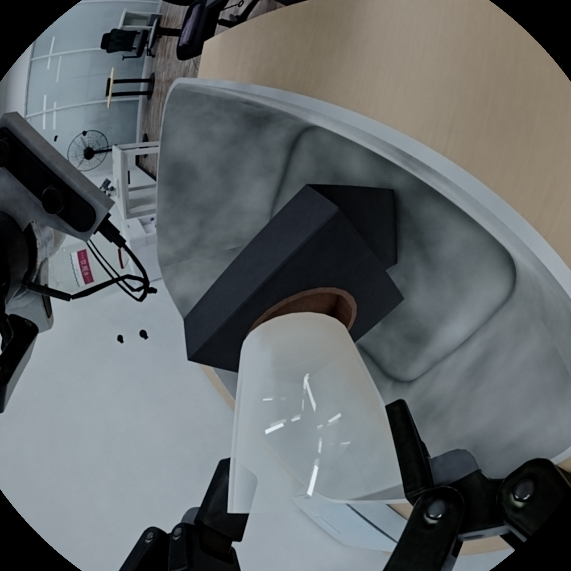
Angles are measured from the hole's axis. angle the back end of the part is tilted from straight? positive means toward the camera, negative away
+8°

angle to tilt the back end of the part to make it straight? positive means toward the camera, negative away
-8°

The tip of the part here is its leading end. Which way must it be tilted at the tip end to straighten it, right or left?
left

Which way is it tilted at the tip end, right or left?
right

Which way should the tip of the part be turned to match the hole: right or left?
Left

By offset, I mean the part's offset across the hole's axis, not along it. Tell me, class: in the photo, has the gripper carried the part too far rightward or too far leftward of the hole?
It has carried it too far leftward.
